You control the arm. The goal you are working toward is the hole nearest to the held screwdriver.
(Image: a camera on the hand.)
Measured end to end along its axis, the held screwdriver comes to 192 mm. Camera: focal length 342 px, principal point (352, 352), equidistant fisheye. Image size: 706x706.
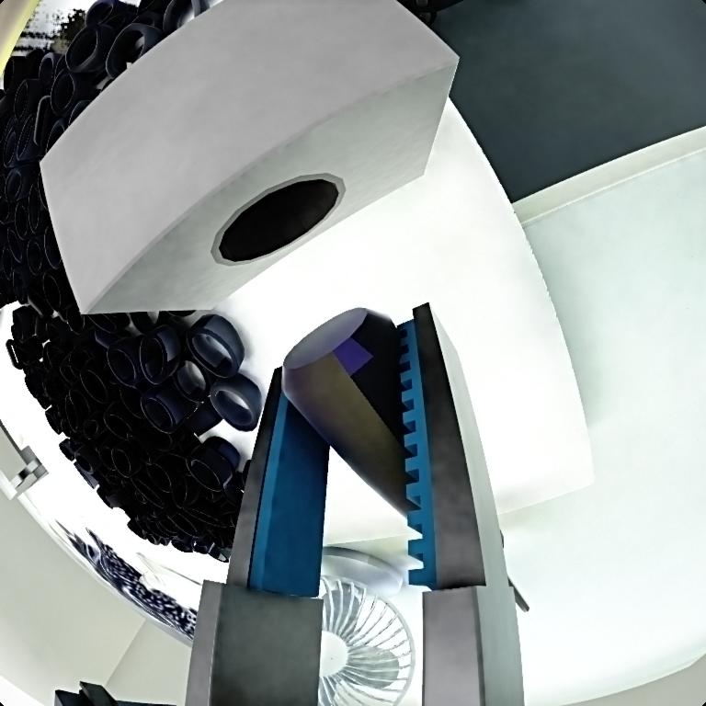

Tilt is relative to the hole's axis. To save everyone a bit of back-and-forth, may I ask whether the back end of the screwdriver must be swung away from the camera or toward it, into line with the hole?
Toward
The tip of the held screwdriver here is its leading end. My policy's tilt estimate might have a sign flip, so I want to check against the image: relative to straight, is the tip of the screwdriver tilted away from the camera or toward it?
The tip is tilted toward the camera.
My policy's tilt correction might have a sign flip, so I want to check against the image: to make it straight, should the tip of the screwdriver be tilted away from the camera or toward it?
The tip should be tilted away from the camera.
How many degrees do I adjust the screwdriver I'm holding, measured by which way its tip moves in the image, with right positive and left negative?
4°
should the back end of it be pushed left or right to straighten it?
left
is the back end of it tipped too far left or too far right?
right
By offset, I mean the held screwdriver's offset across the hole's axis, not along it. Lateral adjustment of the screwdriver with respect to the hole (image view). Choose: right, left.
Right
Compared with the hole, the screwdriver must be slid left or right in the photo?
Right
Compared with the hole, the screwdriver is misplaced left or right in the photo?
Left
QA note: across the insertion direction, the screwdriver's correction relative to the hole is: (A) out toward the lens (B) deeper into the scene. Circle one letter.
B
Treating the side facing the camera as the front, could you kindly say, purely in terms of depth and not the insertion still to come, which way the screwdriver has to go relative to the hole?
Toward the back
